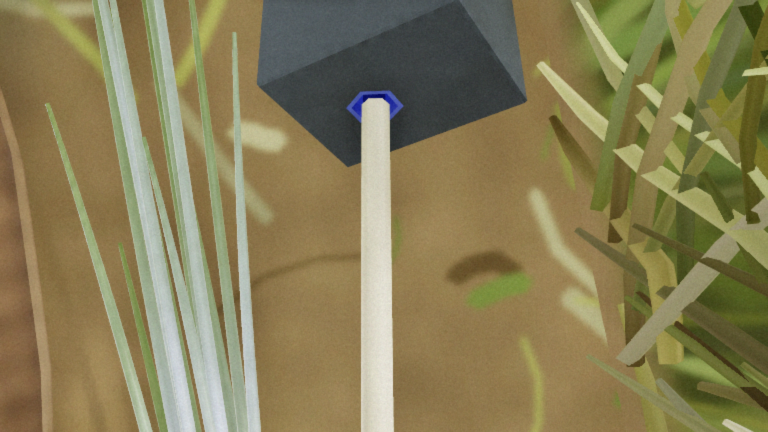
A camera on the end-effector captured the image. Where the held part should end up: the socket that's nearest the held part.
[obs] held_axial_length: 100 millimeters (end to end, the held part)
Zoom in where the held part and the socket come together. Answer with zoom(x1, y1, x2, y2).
zoom(220, 0, 510, 290)
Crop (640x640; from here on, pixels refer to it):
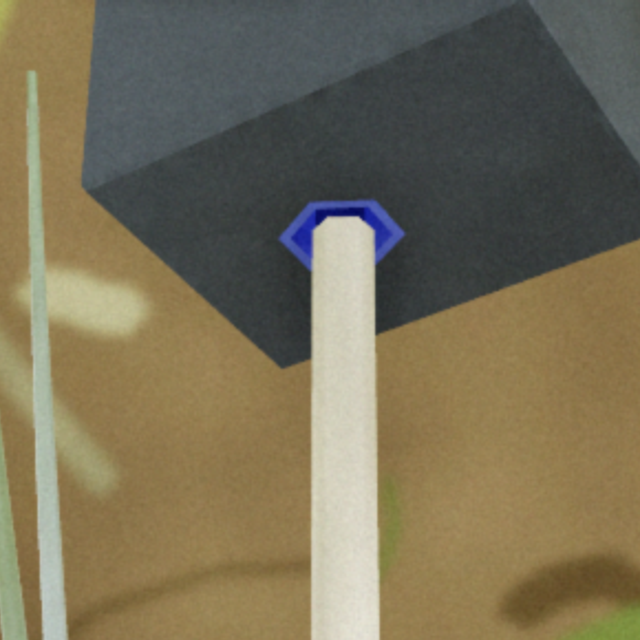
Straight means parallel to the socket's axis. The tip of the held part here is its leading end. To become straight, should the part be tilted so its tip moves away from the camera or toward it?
It should be tilted so its tip moves away from the camera.
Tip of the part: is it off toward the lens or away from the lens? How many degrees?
Toward the lens, 10°
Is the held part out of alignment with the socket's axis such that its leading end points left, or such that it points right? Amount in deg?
1 deg right
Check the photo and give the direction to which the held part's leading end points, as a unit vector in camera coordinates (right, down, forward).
[-0.01, -0.93, 0.37]
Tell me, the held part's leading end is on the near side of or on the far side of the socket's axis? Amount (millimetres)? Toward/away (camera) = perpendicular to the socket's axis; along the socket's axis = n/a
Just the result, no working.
4.7 mm to the near side
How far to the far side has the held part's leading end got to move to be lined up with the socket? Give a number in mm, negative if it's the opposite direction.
4.7
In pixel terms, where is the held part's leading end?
[343, 230]
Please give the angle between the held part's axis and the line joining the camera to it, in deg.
60
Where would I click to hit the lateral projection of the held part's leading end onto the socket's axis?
[342, 268]
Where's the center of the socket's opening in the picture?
[341, 236]
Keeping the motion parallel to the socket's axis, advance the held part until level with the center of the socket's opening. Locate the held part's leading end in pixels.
[342, 198]
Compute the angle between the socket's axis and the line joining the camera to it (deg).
51
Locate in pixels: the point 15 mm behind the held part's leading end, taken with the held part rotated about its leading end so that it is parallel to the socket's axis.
[346, 388]
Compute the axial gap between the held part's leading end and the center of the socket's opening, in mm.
3.3
